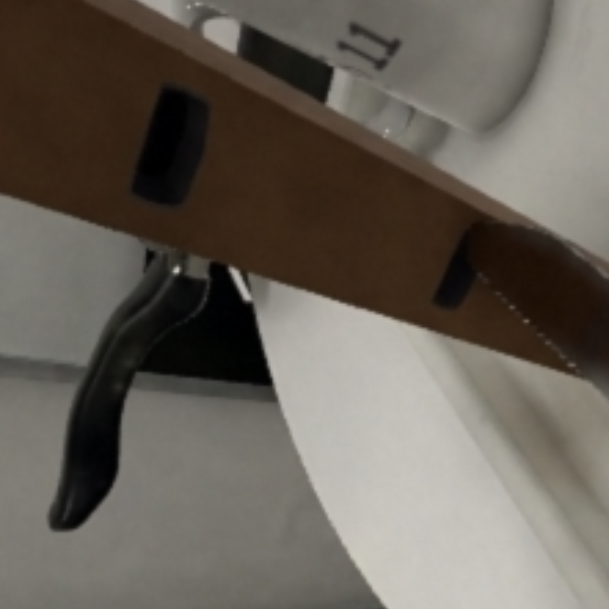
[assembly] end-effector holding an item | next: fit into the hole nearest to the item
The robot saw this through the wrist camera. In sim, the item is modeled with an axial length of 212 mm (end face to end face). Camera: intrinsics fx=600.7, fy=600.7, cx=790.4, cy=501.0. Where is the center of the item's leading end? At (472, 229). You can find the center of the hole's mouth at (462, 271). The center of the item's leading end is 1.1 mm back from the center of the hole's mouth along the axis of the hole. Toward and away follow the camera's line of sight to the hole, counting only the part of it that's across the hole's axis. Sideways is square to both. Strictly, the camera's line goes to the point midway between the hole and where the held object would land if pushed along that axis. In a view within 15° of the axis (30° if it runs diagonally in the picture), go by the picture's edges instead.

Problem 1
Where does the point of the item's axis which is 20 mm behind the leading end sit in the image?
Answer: (519, 269)
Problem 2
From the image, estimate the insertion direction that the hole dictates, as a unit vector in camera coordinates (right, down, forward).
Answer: [-0.67, -0.61, 0.43]
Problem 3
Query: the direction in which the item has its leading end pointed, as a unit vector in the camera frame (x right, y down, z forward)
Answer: [-0.69, -0.59, 0.42]
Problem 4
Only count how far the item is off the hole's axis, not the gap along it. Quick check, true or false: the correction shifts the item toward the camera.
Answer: False
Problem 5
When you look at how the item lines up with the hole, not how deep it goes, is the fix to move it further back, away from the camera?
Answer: Yes
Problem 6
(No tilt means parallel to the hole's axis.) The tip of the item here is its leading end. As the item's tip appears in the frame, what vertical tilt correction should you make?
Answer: Tip tilted up
